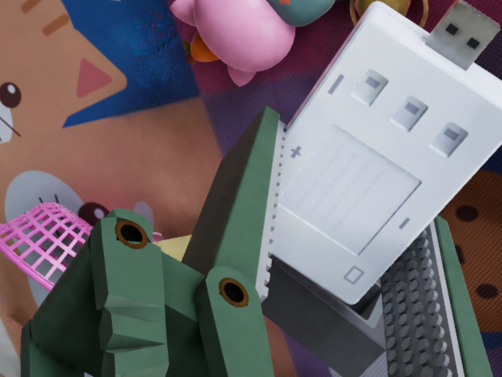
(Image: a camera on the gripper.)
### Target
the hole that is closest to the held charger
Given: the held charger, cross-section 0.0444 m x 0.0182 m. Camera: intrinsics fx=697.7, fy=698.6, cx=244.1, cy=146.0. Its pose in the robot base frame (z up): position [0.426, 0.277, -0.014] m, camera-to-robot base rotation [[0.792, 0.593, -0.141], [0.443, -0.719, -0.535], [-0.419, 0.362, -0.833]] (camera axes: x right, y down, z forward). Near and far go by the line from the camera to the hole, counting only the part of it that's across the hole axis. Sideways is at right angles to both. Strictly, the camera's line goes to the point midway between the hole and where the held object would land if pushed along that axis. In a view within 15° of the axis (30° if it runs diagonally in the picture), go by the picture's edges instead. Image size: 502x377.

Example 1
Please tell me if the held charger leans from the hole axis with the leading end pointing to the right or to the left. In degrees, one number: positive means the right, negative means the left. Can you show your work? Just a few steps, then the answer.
Leading end at (294, 248)
50 mm back along its center line: (392, 125)
If it were straight, that would be at (387, 125)
The difference has a component of 3.4 px to the right
At about 3.89 px/mm, that's 3.4 / 3.89 = 0.9 mm
Its back end leans asin(0.9 / 50) = 1° that way, so its leading end points to the left
=> -1

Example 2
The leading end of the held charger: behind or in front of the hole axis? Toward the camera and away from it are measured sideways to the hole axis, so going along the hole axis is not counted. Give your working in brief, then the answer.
Leading end at (294, 248), hole at (320, 262)
Gap along the axis ≈ 15.7 mm
Pushed straight in, it lands at (270, 281)
Its miss has a component of 45.8 px toward the viewer
Scale that way ≈ 1.93 px/mm
Offset = 45.8 / 1.93 = 23.7 mm
=> in front

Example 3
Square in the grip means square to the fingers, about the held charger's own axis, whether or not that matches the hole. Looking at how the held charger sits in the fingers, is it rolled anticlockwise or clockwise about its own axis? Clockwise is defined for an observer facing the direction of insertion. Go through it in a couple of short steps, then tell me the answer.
Across its leading end, its midline runs from (232, 208) to (356, 289)
Square in the fingers, that would run from (229, 216) to (357, 280)
So it's rolled about 11° clockwise
=> clockwise

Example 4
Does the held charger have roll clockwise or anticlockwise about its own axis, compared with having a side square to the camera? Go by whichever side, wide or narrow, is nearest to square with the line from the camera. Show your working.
Across its leading end, its midline runs from (232, 208) to (356, 289)
Square to the camera, that would run from (237, 202) to (353, 296)
So it's rolled about 10° anticlockwise
=> anticlockwise

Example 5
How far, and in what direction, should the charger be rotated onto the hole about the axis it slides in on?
9 degrees clockwise

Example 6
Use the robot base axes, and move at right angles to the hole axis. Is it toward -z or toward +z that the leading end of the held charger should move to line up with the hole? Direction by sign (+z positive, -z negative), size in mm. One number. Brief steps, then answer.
Move to the right ≈ 8.8 mm, along [1.00, 0.00, 0.03]
Move away from the viewer ≈ 23.7 mm, along [0.03, 0.00, -1.00]
z: 8.8 × 0.03 + 23.7 × -1.0 = -23.4 mm
=> -23.4

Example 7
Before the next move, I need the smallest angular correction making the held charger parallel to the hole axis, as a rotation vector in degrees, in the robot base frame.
[2, 0, 1]

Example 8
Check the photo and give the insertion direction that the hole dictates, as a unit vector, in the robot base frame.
[0.00, -1.00, 0.00]

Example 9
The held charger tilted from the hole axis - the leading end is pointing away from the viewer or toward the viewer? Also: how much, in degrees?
toward, 2°

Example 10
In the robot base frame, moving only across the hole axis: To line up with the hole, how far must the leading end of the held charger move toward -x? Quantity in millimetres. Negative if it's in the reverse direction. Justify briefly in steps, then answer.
Move to the right ≈ 8.8 mm, along [1.00, 0.00, 0.03]
Move away from the viewer ≈ 23.7 mm, along [0.03, 0.00, -1.00]
x: 8.8 × 1.0 + 23.7 × 0.03 = 9.5 mm
=> -9.5
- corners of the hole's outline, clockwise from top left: (276, 208), (382, 289), (367, 321), (254, 234)
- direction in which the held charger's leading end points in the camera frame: [-0.47, 0.72, 0.51]
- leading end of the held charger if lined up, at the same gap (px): (344, 231)
